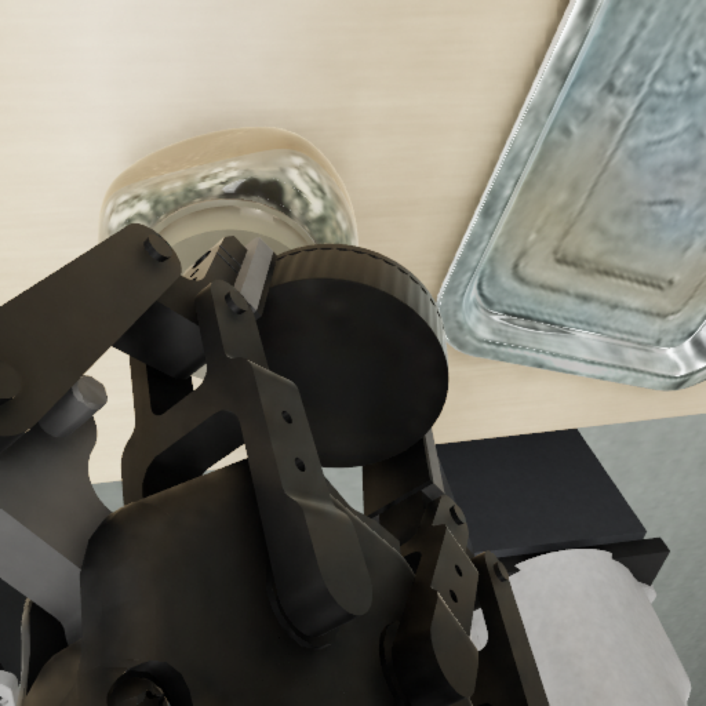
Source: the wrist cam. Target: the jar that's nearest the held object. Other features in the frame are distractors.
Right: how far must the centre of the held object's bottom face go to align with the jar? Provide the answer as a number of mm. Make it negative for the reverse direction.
-28.9

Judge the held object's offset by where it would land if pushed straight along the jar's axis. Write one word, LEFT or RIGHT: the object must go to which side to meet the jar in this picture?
LEFT

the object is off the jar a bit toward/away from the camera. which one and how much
away, 3.1 mm

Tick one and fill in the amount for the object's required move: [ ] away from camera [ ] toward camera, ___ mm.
Toward camera, 3.1 mm
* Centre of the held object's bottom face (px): (335, 343)
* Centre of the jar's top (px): (233, 312)
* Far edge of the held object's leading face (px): (339, 425)
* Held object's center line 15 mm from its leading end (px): (330, 374)
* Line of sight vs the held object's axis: 34 degrees
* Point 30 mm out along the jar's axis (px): (233, 372)
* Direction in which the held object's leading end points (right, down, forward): [0.06, -0.57, 0.82]
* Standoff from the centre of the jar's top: 18.2 mm
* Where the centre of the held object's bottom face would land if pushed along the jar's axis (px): (327, 311)
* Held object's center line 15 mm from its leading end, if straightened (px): (342, 375)
